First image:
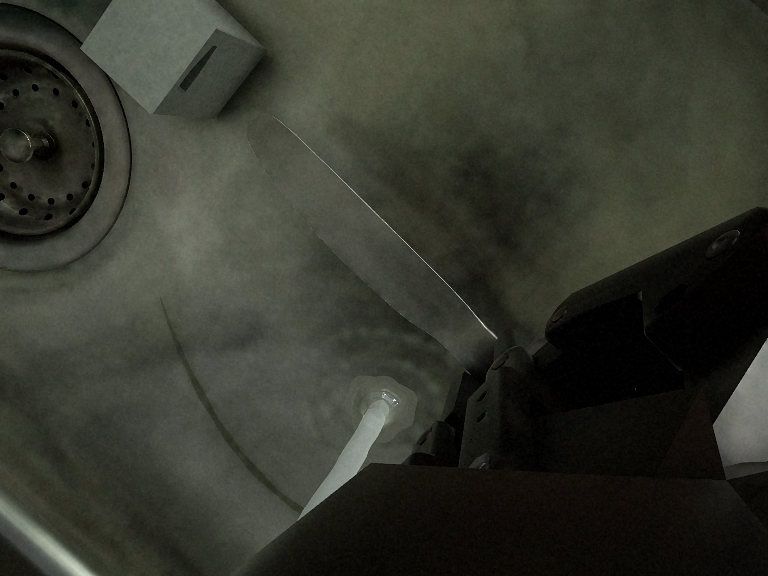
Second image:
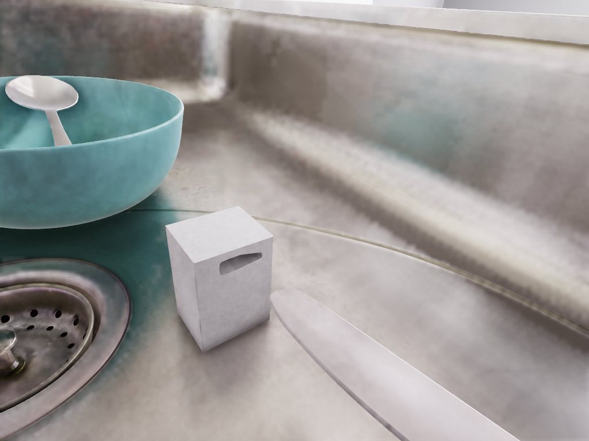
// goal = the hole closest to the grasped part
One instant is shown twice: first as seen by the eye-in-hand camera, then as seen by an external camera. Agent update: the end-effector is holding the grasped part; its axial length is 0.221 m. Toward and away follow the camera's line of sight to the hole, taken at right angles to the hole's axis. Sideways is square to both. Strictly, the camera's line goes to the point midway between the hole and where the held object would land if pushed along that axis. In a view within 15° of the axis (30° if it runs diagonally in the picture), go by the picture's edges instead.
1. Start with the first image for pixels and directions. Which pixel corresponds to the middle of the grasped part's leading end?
[250, 120]
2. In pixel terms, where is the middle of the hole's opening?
[196, 69]
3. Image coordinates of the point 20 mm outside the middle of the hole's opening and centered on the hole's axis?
[242, 112]
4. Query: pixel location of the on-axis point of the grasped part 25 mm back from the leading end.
[302, 173]
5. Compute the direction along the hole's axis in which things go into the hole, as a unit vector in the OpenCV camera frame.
[-0.73, -0.68, -0.08]
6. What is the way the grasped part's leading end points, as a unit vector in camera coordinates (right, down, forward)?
[-0.70, -0.71, 0.11]
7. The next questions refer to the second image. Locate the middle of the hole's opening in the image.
[241, 261]
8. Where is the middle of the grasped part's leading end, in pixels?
[275, 291]
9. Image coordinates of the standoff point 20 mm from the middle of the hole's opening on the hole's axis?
[267, 289]
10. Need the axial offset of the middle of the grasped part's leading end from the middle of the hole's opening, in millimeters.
24.4 mm
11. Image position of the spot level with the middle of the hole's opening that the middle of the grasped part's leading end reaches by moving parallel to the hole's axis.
[242, 256]
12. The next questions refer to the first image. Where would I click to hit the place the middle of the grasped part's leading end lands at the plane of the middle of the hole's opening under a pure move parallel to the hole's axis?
[194, 67]
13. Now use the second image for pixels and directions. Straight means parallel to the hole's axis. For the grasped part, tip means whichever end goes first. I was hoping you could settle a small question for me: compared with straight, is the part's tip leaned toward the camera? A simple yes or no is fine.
No
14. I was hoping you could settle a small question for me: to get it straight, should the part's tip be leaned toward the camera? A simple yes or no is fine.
Yes
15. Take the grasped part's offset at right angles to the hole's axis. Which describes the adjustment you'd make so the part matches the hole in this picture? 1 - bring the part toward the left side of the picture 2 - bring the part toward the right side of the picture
1
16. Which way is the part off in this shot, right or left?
It's off to the right.
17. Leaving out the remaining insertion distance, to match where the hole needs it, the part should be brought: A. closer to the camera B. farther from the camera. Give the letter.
B
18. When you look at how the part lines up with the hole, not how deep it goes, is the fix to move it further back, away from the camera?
Yes
